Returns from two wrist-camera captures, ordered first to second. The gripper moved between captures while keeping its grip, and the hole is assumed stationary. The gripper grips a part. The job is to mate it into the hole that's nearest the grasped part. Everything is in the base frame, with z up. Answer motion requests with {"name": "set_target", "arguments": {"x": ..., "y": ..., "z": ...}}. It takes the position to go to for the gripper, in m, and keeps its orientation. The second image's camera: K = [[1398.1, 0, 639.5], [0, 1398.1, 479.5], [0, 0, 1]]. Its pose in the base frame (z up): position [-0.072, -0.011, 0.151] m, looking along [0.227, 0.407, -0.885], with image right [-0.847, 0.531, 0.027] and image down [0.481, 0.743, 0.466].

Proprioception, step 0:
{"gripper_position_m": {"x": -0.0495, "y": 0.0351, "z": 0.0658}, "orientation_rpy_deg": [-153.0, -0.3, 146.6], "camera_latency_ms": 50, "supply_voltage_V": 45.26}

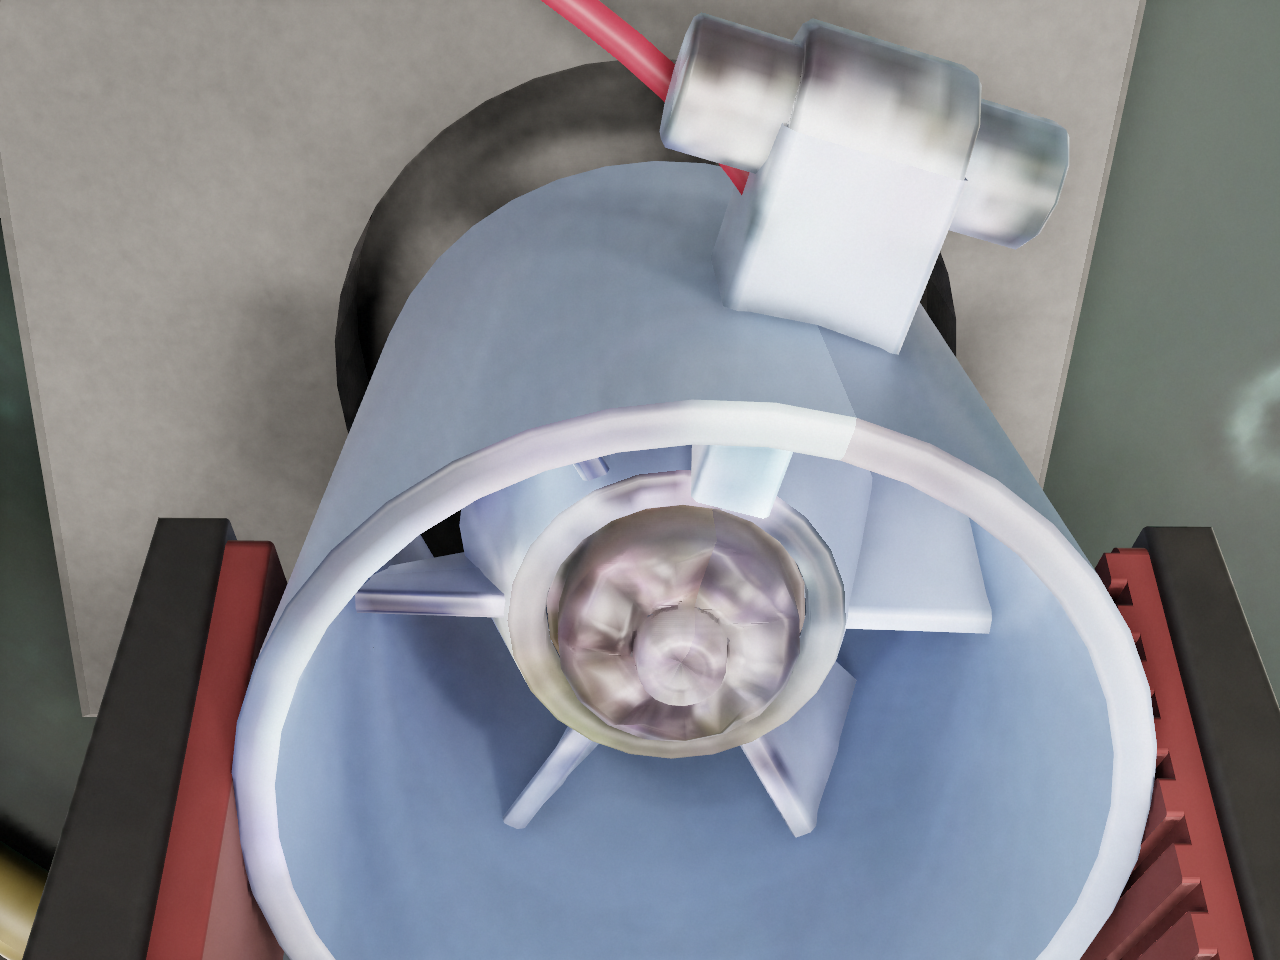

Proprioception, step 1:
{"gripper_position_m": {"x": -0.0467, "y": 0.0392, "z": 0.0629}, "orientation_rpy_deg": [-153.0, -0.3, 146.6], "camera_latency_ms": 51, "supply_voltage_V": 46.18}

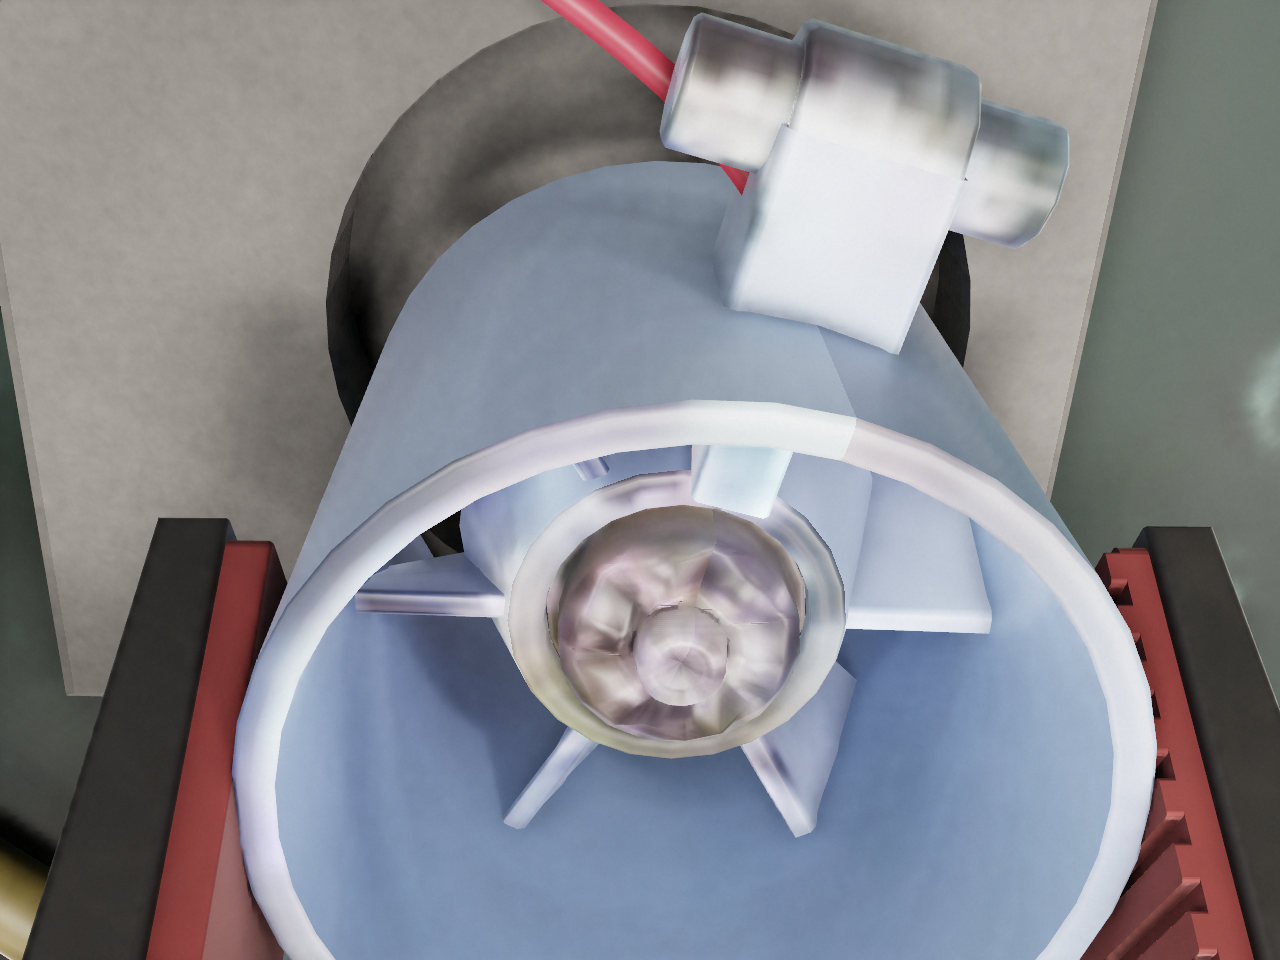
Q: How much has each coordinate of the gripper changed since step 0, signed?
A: {"x": 0.0028, "y": 0.0041, "z": -0.0029}
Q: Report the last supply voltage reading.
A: 46.18 V
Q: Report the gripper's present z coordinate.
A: 0.0629 m
